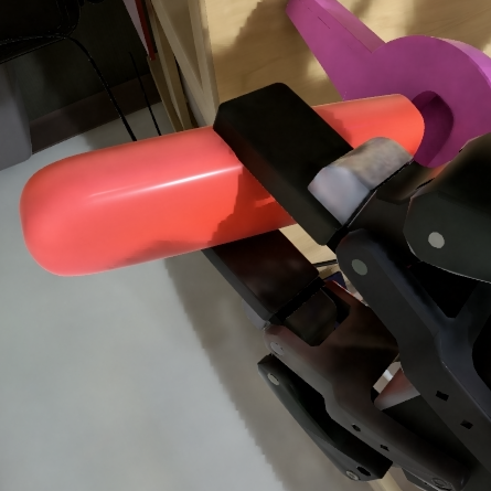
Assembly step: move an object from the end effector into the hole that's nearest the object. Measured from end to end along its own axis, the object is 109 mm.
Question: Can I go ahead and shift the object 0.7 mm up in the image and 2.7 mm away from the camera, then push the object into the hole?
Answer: Not yet. Swing the object's rear end 2.7° up in the image and 4.1° towards the camera, pivoting on its leading end. Then make that move, and push it straight in.
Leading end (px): (383, 150)
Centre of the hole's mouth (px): (410, 143)
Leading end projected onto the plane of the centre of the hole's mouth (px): (416, 144)
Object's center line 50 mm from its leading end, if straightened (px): (253, 173)
